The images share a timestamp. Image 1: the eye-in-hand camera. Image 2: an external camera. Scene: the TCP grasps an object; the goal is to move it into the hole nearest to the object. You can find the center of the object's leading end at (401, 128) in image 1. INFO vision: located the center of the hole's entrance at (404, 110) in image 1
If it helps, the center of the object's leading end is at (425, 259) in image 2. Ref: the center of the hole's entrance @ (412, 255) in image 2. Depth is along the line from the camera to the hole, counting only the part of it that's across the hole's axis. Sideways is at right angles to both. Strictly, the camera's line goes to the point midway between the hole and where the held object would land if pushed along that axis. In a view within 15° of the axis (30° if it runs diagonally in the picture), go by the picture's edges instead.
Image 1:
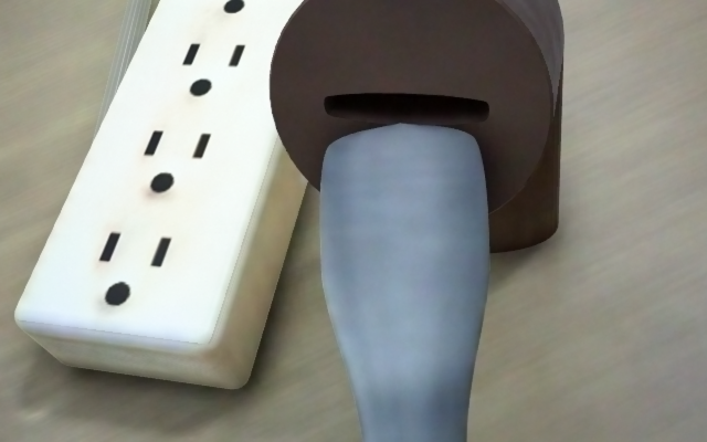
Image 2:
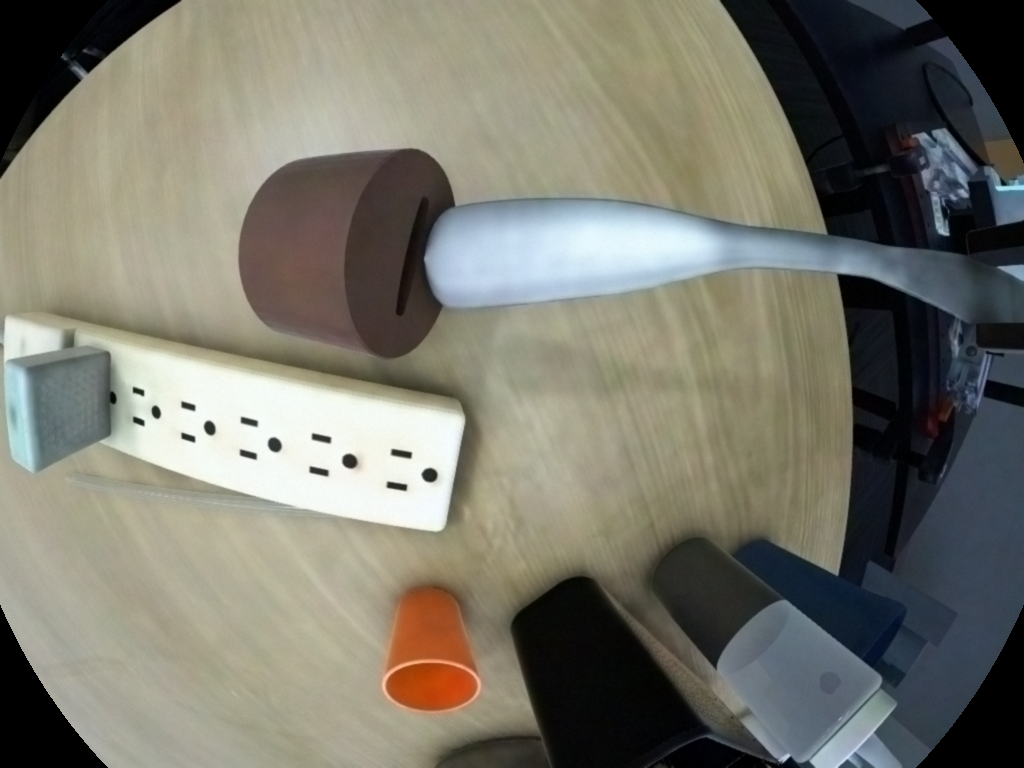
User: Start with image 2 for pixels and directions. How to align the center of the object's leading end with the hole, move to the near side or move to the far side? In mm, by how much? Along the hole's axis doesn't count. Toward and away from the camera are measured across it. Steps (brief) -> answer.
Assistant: Image 2: leading end at (425, 259), hole at (412, 255)
Image 1: leading end at (401, 128), hole at (404, 110)
Let g be the gap along the axis, d the offset away from image 2's camera, and s the offset downward in image 2
s ≈ 0.5 mm
In image 2 it looks 2.8 mm out along the axis: 0.86 g + 0.5 d = 2.8
In image 1 it looks 0.8 mm across the axis (right is positive): 0.61 d - 0.79 s = 0.8
Solving: g = 2.1 mm, d = 2.0 mm
Final answer: Near side, 2.0 mm
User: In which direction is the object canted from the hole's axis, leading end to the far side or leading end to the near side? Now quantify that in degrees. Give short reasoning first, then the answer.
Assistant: If it were straight, the object would be seen about 62° from end-on
It's seen about 66° from end-on
Its back end leans 66 - 62 = 4° to the far side, so its leading end points to the near side
Final answer: Near side, 4 deg
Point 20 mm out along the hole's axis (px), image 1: (373, 171)
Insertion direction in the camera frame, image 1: [0.26, -0.52, 0.81]
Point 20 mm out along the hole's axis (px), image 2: (503, 267)
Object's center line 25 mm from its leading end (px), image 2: (544, 249)
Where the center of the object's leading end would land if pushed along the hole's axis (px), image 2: (417, 258)
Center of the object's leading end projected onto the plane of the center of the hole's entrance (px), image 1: (404, 122)
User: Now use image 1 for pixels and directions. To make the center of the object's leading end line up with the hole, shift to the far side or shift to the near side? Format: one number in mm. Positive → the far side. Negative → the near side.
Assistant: -1.9
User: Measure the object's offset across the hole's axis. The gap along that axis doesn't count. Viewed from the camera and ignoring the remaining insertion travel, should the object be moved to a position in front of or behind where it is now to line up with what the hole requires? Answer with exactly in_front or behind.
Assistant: in_front
